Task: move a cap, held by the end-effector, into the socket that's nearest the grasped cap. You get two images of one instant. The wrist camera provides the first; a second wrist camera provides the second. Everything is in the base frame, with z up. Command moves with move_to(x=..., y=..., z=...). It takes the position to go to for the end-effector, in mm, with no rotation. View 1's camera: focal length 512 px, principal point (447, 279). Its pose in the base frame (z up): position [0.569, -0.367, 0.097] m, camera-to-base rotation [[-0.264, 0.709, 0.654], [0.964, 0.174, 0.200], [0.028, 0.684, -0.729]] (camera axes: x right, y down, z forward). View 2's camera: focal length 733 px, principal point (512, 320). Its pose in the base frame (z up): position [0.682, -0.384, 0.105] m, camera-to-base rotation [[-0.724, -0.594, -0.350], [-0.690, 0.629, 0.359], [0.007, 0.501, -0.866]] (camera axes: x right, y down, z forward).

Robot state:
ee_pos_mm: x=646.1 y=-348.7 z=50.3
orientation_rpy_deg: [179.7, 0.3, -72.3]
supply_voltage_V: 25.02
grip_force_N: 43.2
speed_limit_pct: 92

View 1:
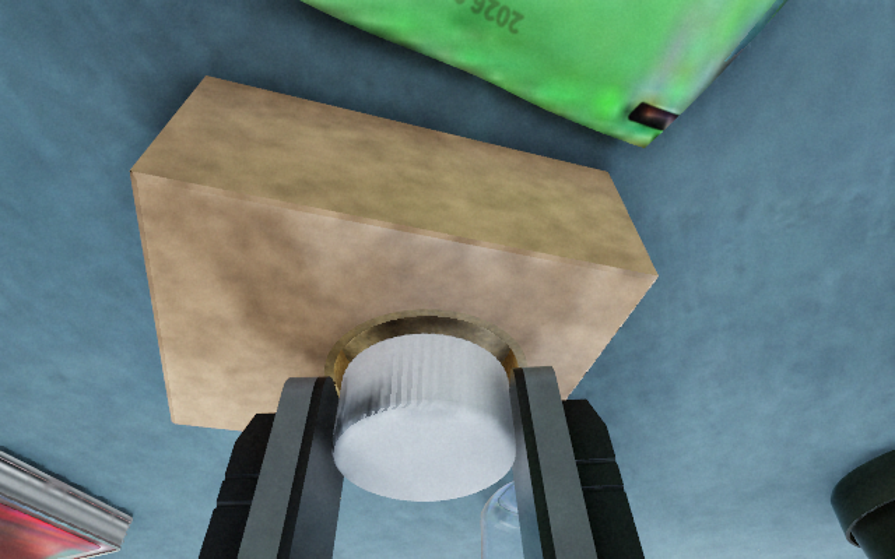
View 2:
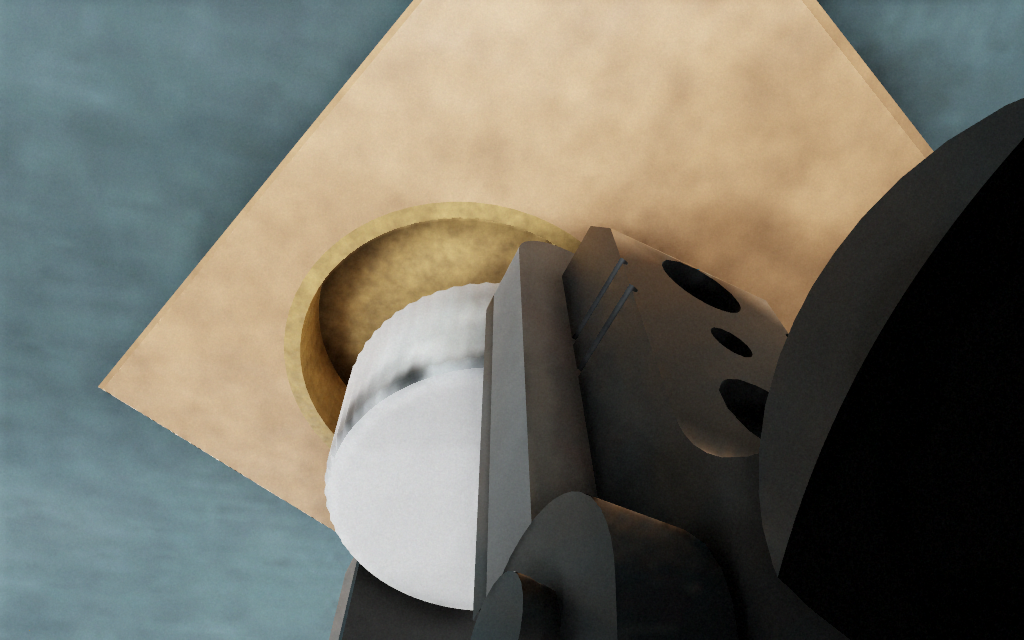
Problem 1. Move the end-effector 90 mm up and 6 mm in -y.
move_to(x=646.1, y=-354.7, z=140.3)

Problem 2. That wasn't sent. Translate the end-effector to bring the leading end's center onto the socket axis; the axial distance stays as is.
move_to(x=649.7, y=-347.6, z=50.3)
